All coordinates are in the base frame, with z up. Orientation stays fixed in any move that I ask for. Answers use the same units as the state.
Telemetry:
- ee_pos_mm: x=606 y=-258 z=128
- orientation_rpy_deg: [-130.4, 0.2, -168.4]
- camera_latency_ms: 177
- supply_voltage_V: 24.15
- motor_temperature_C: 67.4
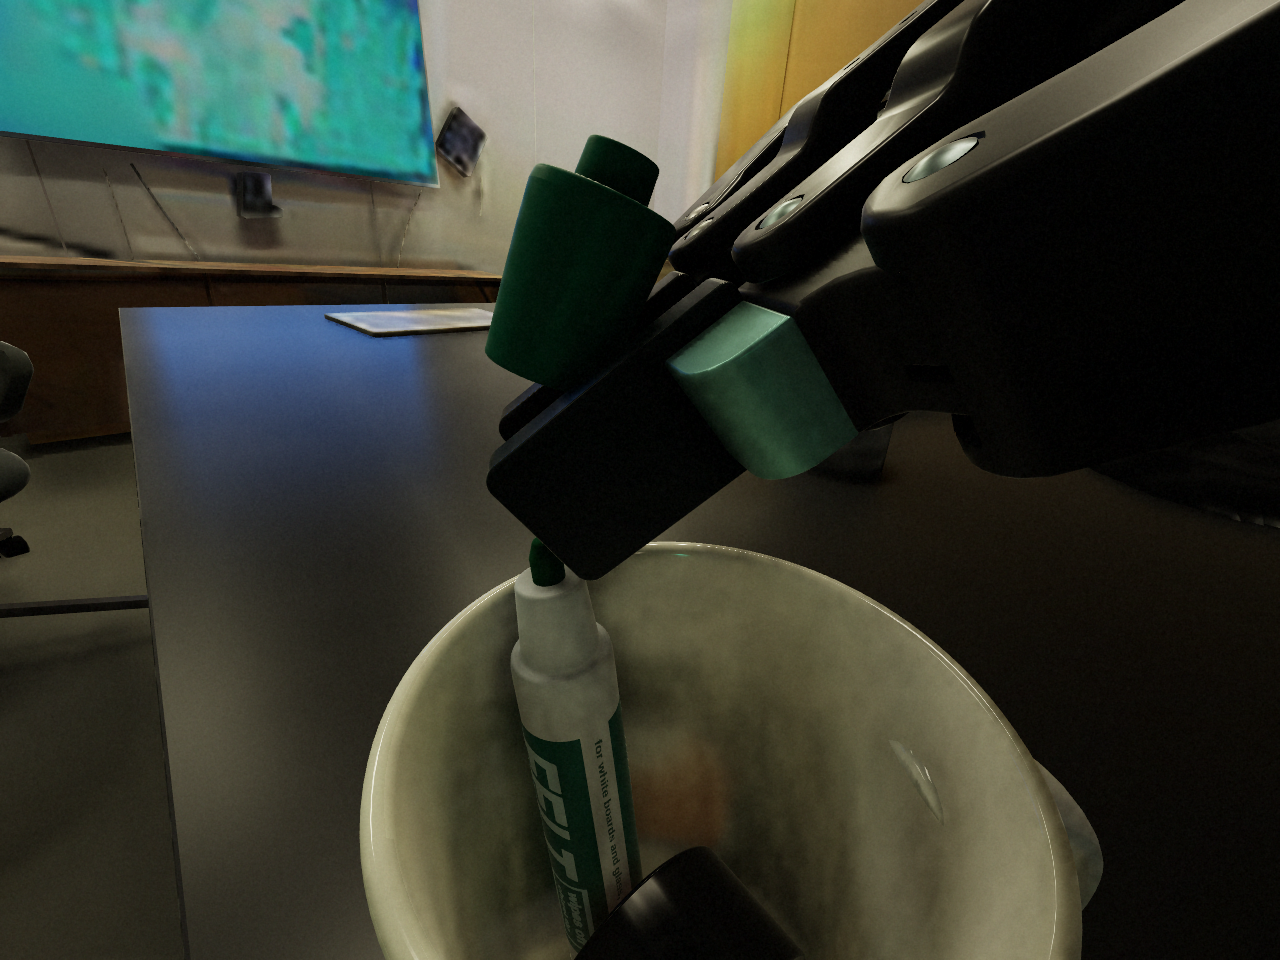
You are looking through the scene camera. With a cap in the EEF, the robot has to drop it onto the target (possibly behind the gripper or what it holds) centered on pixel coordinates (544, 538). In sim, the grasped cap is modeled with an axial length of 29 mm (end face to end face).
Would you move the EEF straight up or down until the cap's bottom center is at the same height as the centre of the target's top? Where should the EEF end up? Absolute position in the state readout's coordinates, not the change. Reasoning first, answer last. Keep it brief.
Now at x=606 y=-258 z=128
Move by x=0 y=0 z=-25
x: 606 + 0 = 606
y: -258 + 0 = -258
z: 128 - 25 = 103
Answer: x=606 y=-258 z=103
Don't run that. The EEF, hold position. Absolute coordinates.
x=606 y=-258 z=128
